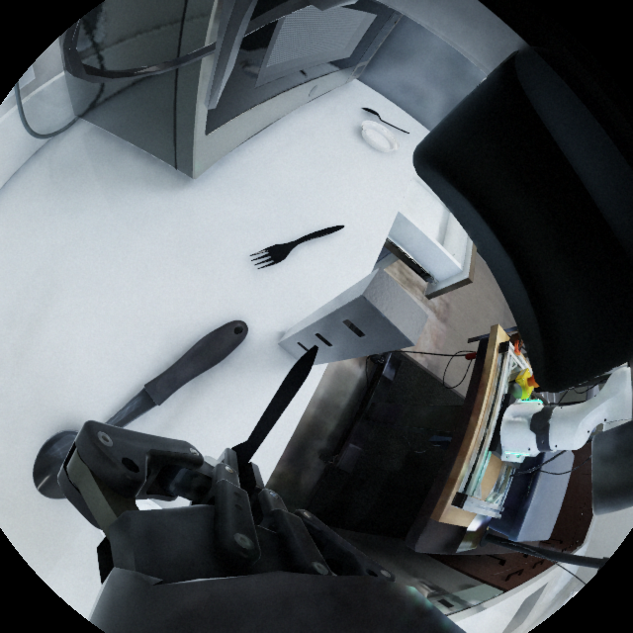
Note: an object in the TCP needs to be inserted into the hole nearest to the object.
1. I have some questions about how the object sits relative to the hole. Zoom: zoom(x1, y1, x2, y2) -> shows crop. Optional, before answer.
zoom(260, 320, 360, 420)
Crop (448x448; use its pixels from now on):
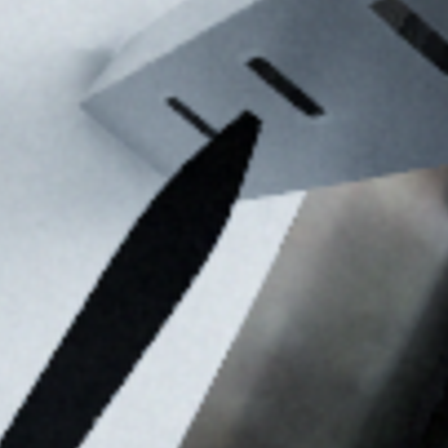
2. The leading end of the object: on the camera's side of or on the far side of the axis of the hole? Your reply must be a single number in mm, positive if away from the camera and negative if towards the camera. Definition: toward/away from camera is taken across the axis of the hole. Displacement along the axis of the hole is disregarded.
7.1
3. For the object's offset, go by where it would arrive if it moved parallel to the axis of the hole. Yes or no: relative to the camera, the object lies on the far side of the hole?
Yes
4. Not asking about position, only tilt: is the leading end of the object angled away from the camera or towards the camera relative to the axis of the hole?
Away
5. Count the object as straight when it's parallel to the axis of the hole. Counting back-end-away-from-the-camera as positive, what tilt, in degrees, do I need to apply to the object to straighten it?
12 degrees
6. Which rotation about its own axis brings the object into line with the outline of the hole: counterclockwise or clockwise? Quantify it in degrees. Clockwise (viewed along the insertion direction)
Can't tell exactly from this view: somewhere between 22° clockwise and 14° counterclockwise. I'd look again from closer, or from another side.
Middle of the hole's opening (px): (285, 88)
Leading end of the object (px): (252, 116)
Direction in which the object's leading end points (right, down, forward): [0.46, -0.66, 0.59]
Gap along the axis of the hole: 5.1 mm
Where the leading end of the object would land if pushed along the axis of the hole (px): (268, 94)
